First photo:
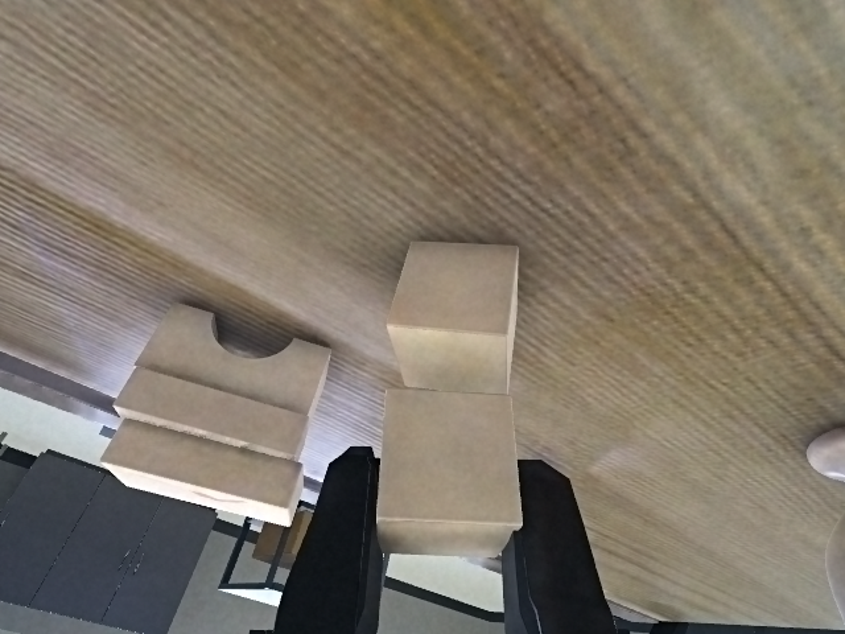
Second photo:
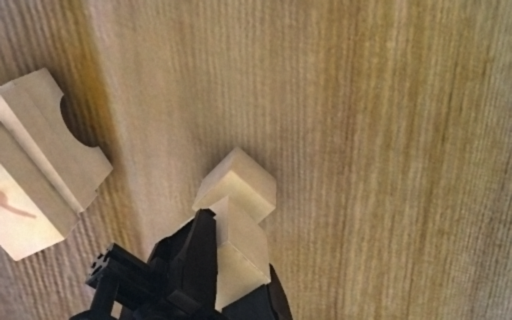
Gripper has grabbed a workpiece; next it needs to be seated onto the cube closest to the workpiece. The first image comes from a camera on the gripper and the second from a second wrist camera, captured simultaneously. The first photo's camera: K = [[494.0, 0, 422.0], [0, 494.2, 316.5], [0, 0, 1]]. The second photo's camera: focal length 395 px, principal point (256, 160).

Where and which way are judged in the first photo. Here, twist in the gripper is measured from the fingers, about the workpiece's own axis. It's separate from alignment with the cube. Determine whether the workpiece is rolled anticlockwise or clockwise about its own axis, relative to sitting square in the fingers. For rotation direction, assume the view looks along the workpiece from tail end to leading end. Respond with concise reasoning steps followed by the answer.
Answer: Across its leading end, its midline runs from (385, 413) to (499, 419)
Square in the fingers, that would run from (386, 415) to (500, 416)
So it's rolled about 5° clockwise
Answer: clockwise
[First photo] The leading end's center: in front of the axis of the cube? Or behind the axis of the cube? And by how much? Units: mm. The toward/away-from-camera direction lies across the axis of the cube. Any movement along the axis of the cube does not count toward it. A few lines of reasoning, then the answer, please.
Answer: The first photo: leading end at (443, 416), cube at (450, 364)
The second photo: leading end at (223, 228), cube at (233, 208)
Let g be the gap along the axis, d the offset away from the first photo's camera, and s the offset to the right in the first photo
s ≈ 0.7 mm
In the first photo it looks 13.1 mm out along the axis: 0.85 g + 0.52 d = 13.1
In the second photo it looks -2.9 mm across the axis (right is positive): -0.68 d + 0.73 s = -2.9
Solving: g = 12.3 mm, d = 5.0 mm
Answer: 5.0 mm behind
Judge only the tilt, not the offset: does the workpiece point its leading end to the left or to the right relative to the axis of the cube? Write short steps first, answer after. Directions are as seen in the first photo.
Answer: Leading end at (443, 416)
20 mm back along its center line: (443, 496)
If it were straight, that would be at (428, 495)
The difference has a component of 14.7 px to the right
At about 4.39 px/mm, that's 14.7 / 4.39 = 3.3 mm
Its tail end leans asin(3.3 / 20) = 9° that way, so its leading end points to the left
Answer: left
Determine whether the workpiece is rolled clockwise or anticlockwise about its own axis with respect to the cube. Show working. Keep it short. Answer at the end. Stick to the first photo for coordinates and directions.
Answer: Across its leading end, its midline runs from (385, 413) to (499, 419)
Matched to the cube, that would run from (386, 418) to (500, 414)
So it's rolled about 11° clockwise
Answer: clockwise
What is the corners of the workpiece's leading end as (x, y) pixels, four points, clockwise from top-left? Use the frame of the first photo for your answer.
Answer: (385, 385), (511, 391), (490, 442), (385, 436)
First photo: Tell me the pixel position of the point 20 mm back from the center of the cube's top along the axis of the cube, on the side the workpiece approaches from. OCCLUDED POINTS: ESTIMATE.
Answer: (436, 436)
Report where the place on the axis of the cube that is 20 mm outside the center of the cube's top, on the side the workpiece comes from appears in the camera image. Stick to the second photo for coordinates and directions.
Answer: (228, 232)
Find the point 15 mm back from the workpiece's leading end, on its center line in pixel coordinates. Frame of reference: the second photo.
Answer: (222, 252)
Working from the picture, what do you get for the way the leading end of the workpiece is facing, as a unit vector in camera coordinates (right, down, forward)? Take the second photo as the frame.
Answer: [-0.06, -0.53, 0.85]
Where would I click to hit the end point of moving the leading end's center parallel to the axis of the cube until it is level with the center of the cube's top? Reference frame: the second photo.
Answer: (226, 214)
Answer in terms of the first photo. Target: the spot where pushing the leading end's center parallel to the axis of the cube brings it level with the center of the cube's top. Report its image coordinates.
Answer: (450, 374)
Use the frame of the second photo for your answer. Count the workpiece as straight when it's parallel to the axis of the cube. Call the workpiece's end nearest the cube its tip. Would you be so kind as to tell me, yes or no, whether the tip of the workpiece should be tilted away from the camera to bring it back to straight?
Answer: Yes
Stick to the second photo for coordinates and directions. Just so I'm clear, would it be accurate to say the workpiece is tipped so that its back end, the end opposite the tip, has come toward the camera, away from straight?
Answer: No
